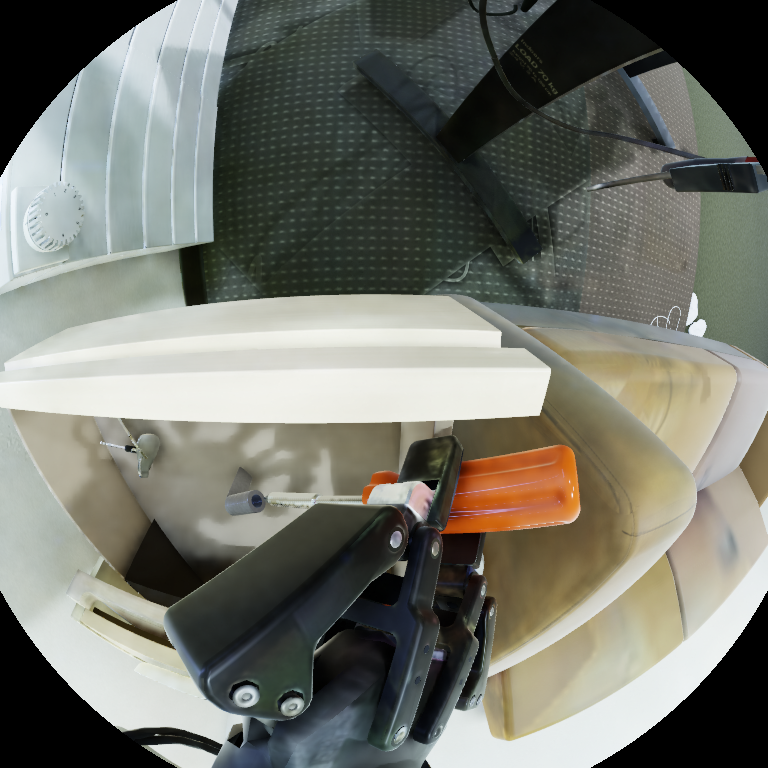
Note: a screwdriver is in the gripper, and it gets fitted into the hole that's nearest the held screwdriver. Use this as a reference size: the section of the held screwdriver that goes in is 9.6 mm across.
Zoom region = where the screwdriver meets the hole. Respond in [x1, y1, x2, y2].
[220, 460, 320, 560]
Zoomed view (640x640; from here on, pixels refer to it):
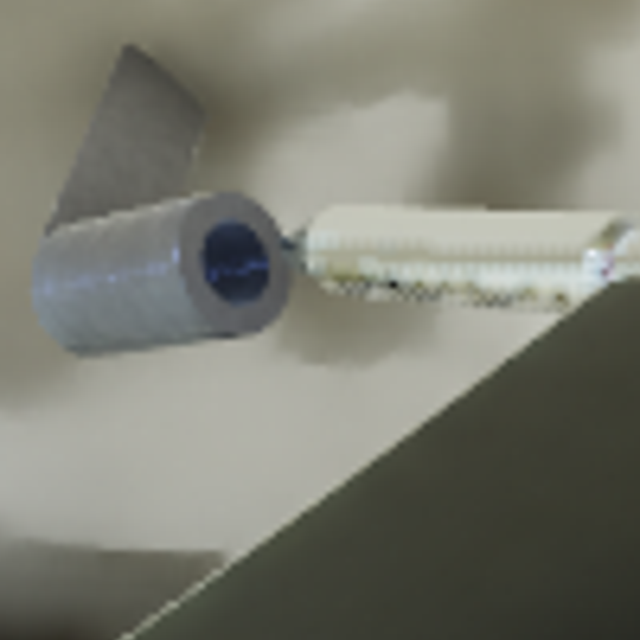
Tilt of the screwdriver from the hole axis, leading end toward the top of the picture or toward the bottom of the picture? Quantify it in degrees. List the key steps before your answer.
Leading end at (280, 245)
50 mm back along its center line: (561, 263)
If it were straight, that would be at (608, 172)
The difference has a component of 76.8 px toward the bottom of the picture
At about 10.69 px/mm, that's 76.8 / 10.69 = 7.2 mm
Its rear end leans asin(7.2 / 50) = 8° that way, so its leading end points toward the top of the picture
Answer: 8° up
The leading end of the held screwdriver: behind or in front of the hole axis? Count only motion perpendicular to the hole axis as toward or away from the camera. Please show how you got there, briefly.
Leading end at (280, 245), hole at (235, 263)
Gap along the axis ≈ 13.9 mm
Pushed straight in, it lands at (207, 259)
Its miss has a component of 26.6 px toward the viewer
Scale that way ≈ 6.6 px/mm
Offset = 26.6 / 6.6 = 4.0 mm
Answer: in front
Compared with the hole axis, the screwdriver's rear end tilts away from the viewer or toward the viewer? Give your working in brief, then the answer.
If it were straight, the screwdriver would be seen about 40° from end-on
It's seen about 31° from end-on
Its rear end leans 40 - 31 = 9° toward the viewer, so its leading end points away from the viewer
Answer: toward
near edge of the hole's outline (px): (202, 269)
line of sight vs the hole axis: 38°
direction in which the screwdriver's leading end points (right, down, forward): [-0.80, 0.24, 0.55]
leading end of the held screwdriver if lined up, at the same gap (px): (309, 248)
